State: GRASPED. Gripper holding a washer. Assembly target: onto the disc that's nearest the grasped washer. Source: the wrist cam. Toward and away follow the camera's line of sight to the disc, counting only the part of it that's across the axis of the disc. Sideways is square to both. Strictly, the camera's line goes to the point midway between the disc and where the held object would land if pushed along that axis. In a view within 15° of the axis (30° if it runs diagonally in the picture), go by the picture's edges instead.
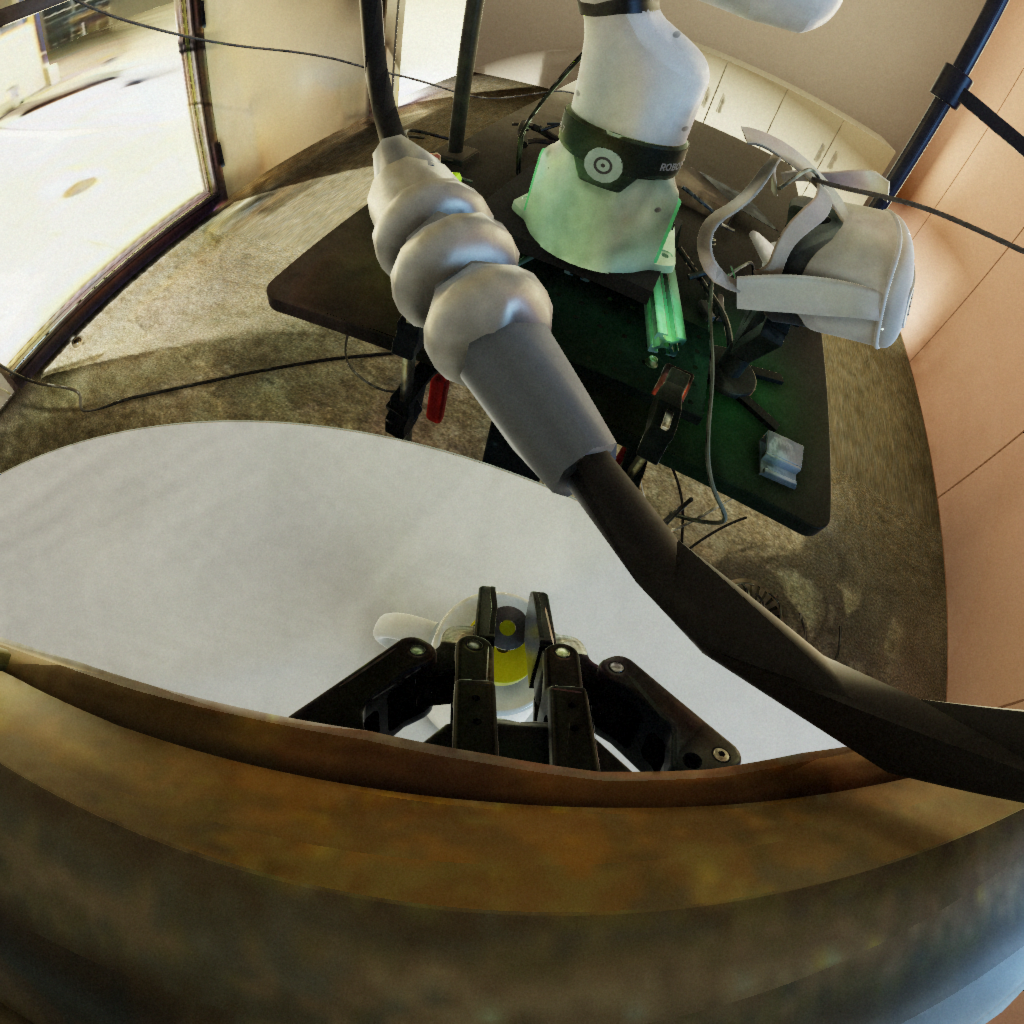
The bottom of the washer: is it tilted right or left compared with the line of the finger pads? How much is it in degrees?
Unclear from this view: probably between 13.0° left and 37.0° right. A closer look or another angle would help.

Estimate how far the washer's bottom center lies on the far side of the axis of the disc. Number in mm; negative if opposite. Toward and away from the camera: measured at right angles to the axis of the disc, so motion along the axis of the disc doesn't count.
0.5

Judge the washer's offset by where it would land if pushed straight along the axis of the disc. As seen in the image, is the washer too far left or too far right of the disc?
Too far left

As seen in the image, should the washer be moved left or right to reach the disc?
Right

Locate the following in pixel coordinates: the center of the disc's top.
(503, 645)

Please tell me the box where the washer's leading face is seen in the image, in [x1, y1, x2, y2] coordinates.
[485, 607, 528, 650]

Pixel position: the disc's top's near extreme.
(483, 676)

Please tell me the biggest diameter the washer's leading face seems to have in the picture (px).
44 px

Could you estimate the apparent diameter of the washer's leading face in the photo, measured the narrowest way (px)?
43 px

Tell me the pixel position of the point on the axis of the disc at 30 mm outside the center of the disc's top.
(513, 629)

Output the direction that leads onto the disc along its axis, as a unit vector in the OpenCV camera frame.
[-0.16, 0.46, 0.87]

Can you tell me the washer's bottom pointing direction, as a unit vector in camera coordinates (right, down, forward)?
[-0.12, 0.40, 0.91]

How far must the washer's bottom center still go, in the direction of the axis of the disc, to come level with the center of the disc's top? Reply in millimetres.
24.1 mm

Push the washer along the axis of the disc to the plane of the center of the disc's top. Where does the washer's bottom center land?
(499, 641)
